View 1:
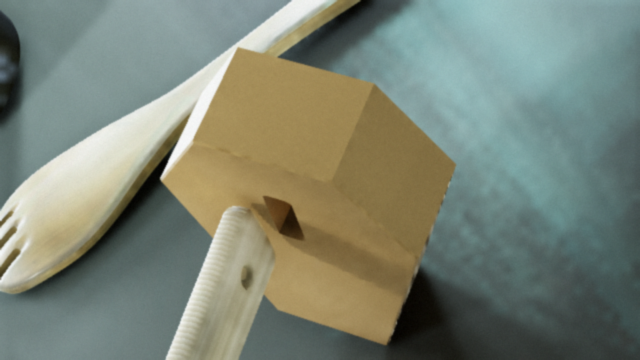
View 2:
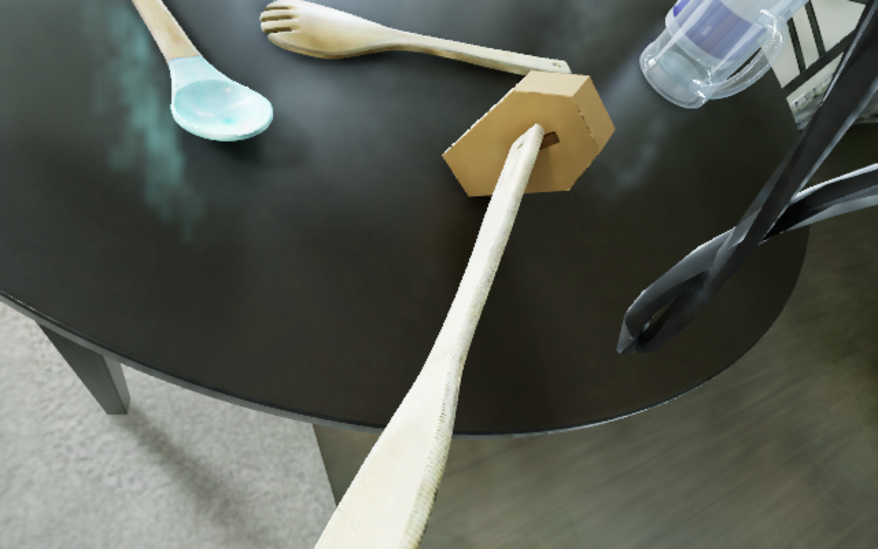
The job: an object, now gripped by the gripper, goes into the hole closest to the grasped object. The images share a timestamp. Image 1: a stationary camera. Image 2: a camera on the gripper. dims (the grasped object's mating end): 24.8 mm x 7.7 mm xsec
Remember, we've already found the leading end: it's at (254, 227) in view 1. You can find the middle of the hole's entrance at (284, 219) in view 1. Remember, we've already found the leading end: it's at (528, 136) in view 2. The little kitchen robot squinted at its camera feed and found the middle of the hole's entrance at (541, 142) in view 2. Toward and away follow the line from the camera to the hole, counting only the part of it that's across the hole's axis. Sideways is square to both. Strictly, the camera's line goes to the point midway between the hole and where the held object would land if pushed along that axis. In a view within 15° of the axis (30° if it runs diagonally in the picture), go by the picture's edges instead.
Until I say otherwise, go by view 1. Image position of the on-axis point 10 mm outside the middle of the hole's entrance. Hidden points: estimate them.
(270, 250)
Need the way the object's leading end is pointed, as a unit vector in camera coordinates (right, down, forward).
[0.31, -0.77, 0.56]
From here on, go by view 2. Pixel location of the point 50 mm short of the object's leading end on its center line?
(512, 177)
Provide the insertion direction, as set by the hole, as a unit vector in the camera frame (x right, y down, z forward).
[0.51, -0.64, 0.58]
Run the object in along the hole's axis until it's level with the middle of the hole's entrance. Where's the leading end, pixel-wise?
(531, 133)
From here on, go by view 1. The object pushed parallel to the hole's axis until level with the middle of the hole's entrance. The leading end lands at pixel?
(259, 216)
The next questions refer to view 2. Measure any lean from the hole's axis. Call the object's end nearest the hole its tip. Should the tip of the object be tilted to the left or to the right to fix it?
The tip should be tilted to the right.
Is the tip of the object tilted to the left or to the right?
The tip is tilted to the left.
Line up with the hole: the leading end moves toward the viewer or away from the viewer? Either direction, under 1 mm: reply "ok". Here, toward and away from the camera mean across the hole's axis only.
ok
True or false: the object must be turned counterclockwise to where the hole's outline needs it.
False
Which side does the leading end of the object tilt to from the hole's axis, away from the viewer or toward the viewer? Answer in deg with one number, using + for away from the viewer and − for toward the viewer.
8
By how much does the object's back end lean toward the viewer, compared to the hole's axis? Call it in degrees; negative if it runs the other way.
8
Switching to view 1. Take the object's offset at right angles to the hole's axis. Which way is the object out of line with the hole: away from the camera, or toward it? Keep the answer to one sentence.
It is out of line away from the camera.
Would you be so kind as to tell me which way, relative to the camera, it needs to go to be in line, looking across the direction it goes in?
Toward the camera
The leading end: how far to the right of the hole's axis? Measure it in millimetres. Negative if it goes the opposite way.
-6.6
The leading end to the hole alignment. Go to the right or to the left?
right
